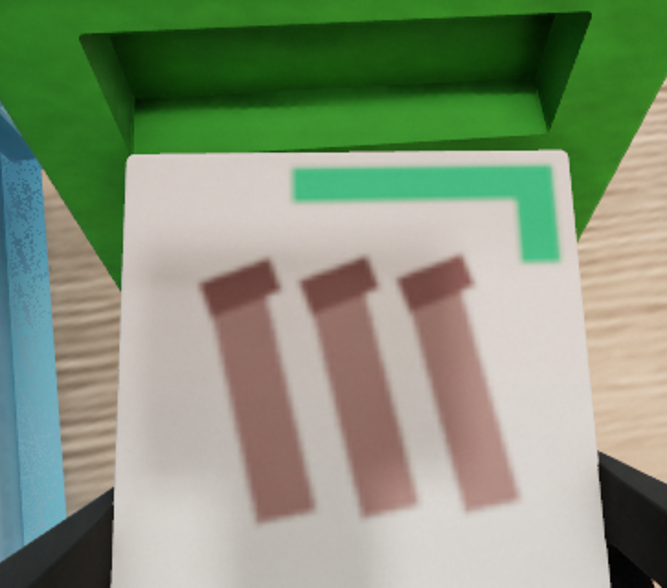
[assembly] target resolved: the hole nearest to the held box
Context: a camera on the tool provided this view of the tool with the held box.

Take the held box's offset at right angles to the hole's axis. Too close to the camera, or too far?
Too far.
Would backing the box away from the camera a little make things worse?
Yes
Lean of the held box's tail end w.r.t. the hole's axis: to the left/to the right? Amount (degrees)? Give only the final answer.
4° left
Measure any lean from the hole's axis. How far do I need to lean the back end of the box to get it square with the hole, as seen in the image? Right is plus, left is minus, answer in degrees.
4°
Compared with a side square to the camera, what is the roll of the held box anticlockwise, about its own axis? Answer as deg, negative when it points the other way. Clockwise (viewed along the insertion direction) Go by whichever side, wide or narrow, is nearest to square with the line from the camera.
-1
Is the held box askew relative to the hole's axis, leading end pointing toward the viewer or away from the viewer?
toward
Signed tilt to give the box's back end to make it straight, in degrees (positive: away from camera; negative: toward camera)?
-11°
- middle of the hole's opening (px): [345, 90]
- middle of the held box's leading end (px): [351, 180]
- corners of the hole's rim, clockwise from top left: [76, 33], [594, 11], [548, 133], [131, 159]
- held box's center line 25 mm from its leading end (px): [356, 327]
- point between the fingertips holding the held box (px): [361, 502]
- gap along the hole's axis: 7 mm
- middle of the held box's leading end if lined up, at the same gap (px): [349, 128]
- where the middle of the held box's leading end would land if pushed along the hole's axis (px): [348, 145]
